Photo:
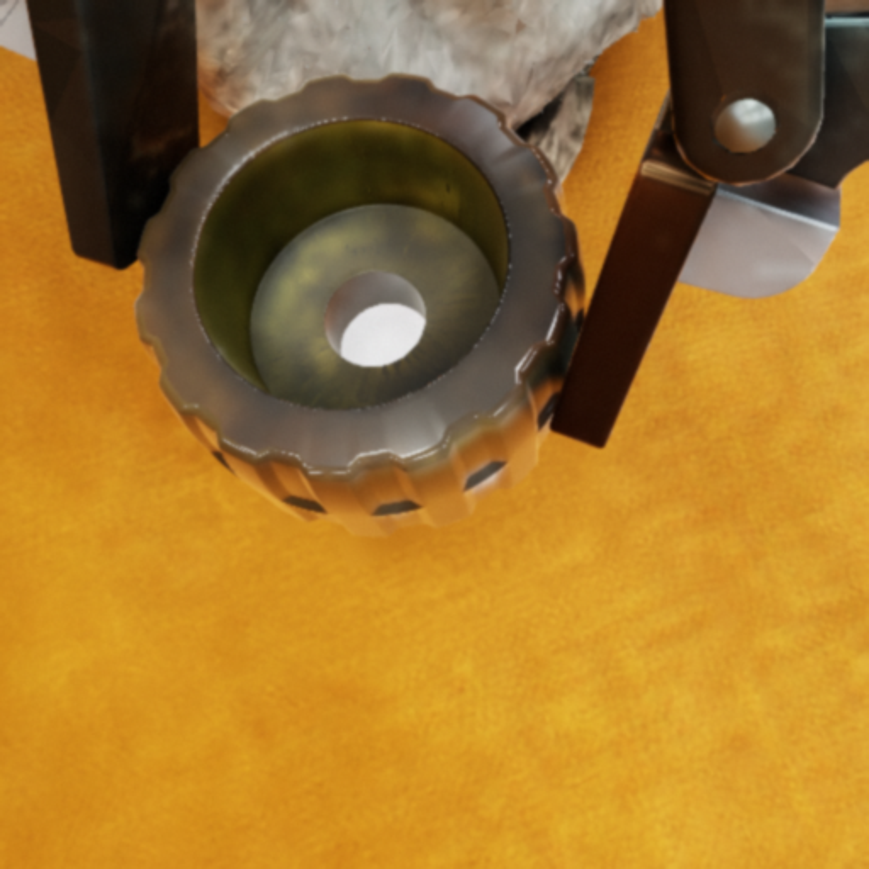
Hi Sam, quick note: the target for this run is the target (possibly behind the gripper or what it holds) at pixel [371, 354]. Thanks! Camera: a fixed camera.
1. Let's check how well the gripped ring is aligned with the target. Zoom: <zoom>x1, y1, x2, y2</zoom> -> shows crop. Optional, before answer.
<zoom>70, 60, 610, 600</zoom>
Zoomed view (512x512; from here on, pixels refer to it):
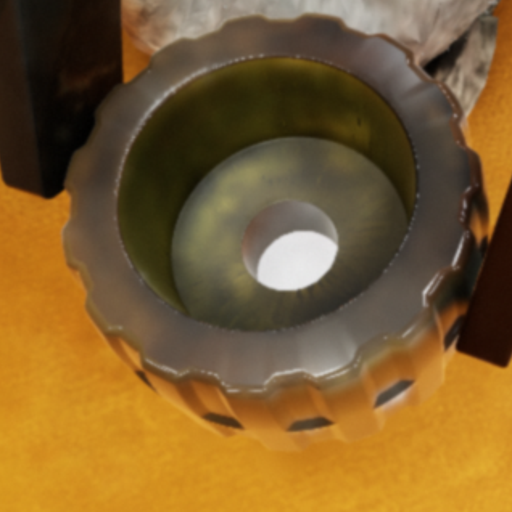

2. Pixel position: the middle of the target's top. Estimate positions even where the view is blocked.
(286, 279)

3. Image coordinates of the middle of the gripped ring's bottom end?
(302, 274)

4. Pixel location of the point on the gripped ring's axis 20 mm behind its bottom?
(280, 223)

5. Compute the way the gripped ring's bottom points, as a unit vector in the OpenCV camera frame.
[0.11, 0.28, 0.96]

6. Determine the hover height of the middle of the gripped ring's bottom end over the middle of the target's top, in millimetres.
7.9

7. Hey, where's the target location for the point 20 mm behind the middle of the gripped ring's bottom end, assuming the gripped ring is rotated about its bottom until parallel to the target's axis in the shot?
(306, 222)

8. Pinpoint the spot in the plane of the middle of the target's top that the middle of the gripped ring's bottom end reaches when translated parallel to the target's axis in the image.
(300, 290)

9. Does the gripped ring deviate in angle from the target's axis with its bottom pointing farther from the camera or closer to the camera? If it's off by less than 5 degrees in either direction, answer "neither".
neither

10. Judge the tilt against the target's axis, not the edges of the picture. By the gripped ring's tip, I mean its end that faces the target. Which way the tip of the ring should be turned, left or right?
It should be turned to the left.

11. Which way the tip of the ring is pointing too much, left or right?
It points too much to the right.

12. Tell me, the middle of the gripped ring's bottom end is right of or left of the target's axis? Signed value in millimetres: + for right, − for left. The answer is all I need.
+2.7

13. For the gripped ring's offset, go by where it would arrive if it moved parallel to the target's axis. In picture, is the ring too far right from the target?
Yes

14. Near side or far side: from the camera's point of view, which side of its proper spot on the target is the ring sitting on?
Near side

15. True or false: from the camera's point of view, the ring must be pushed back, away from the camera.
True

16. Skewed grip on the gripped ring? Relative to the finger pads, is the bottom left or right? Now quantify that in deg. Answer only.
3 degrees right
